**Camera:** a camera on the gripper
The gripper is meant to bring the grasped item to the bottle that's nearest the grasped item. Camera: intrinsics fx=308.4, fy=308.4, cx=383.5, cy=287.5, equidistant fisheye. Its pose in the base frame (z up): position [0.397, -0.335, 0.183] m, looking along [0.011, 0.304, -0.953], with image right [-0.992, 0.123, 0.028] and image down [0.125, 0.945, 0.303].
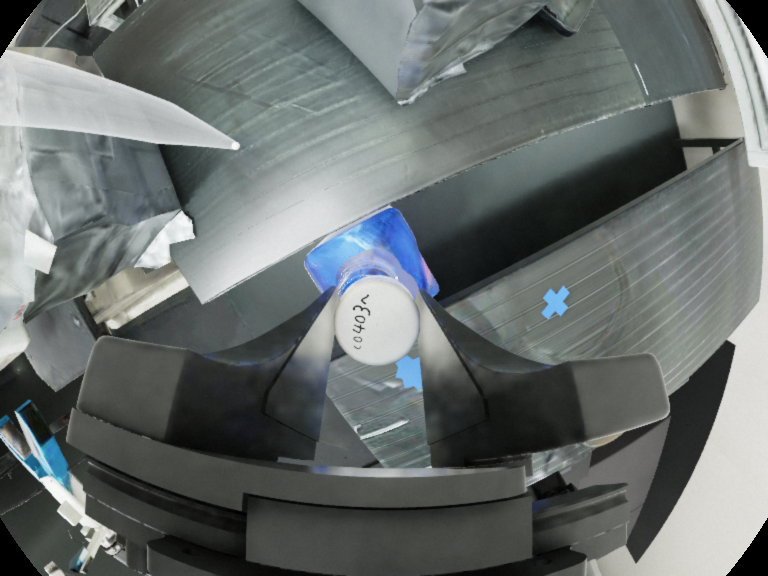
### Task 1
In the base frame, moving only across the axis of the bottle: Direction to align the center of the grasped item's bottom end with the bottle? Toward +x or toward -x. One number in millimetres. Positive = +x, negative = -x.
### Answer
5.3

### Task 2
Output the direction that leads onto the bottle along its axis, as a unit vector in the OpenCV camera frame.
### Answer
[-0.03, -0.30, 0.95]

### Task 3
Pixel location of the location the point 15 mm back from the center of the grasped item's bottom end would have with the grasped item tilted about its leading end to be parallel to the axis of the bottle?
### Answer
(377, 326)

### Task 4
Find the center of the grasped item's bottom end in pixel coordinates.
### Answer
(377, 314)

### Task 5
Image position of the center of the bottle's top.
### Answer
(366, 304)

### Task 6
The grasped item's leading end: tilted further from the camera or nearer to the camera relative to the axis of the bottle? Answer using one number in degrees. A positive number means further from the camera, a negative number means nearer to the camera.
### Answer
13

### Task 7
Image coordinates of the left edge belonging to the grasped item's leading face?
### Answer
(338, 313)

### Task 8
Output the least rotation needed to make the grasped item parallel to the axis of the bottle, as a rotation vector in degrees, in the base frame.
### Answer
[-13, 1, 0]

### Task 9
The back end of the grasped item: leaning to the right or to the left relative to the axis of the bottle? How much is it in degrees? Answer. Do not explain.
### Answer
1° left

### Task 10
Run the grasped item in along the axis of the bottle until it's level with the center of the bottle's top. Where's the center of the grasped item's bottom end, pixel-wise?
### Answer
(377, 310)

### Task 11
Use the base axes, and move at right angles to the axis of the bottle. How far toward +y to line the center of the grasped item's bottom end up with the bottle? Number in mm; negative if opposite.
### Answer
-4.3

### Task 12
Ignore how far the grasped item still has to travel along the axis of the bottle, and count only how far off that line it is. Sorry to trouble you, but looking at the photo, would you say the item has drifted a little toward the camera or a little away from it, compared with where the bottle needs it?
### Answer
away

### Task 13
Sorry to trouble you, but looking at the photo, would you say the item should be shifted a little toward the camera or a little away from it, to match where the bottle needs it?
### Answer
toward

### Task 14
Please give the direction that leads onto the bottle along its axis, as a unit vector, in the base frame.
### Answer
[0.00, 0.00, -1.00]

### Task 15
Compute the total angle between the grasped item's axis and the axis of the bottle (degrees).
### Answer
13
